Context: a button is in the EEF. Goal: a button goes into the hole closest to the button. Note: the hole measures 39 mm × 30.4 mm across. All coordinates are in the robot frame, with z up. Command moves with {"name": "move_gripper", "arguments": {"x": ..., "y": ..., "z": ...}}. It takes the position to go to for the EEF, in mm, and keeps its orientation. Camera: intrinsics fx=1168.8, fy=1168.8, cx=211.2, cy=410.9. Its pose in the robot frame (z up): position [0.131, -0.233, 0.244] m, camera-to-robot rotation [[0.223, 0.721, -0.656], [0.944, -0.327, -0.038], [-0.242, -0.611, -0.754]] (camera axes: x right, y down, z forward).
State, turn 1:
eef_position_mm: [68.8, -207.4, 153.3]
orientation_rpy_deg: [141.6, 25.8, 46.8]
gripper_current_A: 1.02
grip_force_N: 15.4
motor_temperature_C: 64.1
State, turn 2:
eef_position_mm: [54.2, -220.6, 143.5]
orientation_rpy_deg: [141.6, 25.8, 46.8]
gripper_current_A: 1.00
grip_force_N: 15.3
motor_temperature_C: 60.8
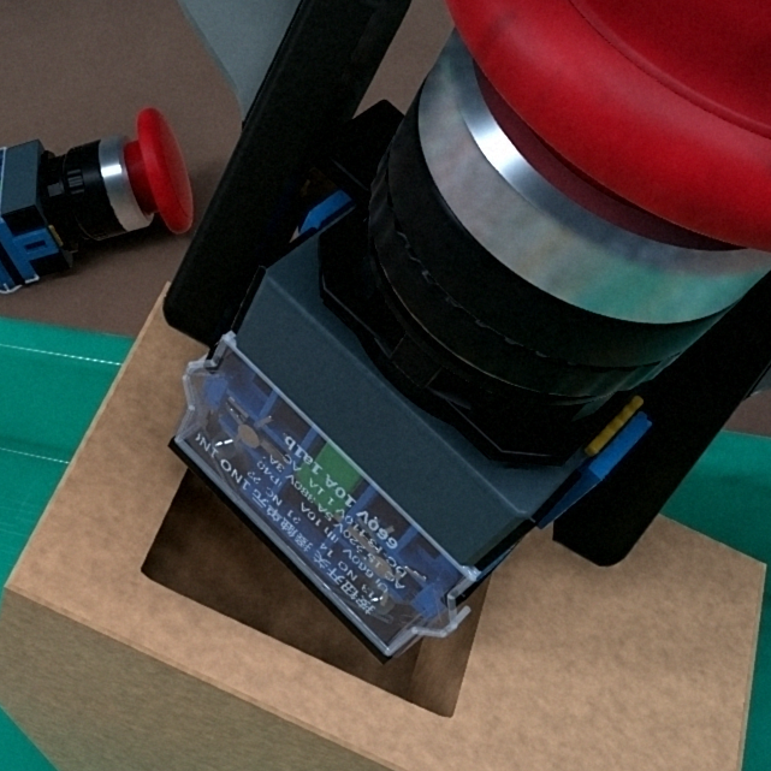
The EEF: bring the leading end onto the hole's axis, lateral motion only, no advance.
{"name": "move_gripper", "arguments": {"x": 59.2, "y": -222.7, "z": 143.0}}

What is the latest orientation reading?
[141.6, 25.8, 46.8]

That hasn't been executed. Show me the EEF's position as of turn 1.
[68.8, -207.4, 153.3]
